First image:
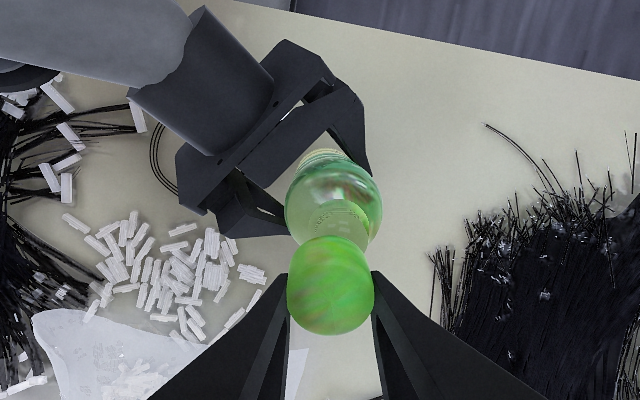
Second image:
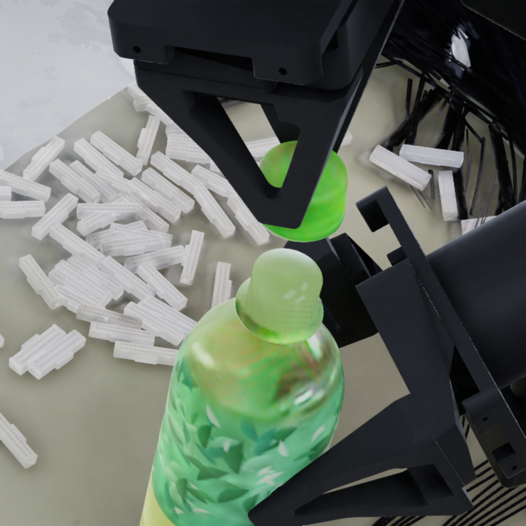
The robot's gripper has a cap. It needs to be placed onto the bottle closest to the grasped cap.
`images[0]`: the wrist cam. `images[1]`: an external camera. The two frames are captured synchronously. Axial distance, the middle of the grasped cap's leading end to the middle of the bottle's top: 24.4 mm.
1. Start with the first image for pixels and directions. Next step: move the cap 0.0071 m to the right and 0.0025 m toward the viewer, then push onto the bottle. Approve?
No. Swing the cap's tail end 6° toward the viewer, pivoting on its leading end. Then make that move, and guide it straight on.
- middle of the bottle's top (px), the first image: (341, 240)
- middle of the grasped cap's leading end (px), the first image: (328, 270)
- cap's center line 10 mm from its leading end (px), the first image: (329, 285)
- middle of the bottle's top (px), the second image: (288, 275)
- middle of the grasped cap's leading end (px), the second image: (299, 210)
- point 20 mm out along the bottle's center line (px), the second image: (299, 236)
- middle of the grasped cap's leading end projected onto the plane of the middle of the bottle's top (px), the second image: (285, 258)
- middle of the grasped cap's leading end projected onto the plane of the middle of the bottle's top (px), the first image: (326, 248)
